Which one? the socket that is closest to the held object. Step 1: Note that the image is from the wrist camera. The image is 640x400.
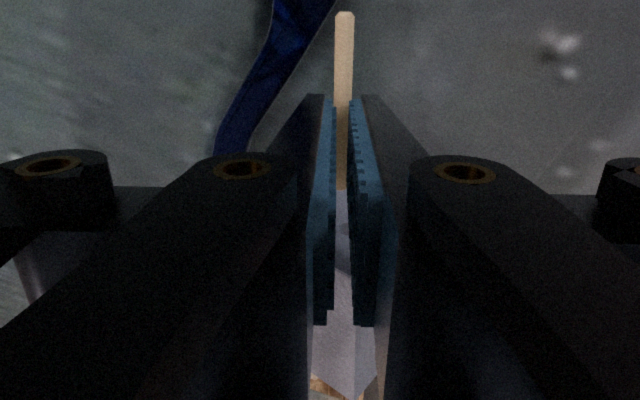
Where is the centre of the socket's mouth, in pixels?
[349, 228]

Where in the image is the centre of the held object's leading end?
[340, 188]

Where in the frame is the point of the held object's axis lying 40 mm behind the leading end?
[344, 33]

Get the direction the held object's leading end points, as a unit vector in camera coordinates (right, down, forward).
[0.00, 0.90, 0.44]

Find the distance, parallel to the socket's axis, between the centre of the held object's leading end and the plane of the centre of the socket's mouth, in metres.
0.0136 m

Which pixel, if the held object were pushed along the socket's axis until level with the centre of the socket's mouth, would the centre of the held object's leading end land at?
[340, 229]

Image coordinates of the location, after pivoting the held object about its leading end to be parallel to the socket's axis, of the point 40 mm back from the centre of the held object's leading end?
[340, 35]

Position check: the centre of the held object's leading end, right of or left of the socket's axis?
Left

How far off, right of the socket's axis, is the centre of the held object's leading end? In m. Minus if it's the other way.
-0.0027

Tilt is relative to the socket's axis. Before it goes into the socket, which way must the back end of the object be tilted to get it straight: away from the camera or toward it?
The back end must be tilted 5° toward the camera.

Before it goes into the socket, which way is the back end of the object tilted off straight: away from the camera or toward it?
The back end is tilted 5° away from the camera.

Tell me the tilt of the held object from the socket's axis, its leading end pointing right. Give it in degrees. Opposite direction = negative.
-1
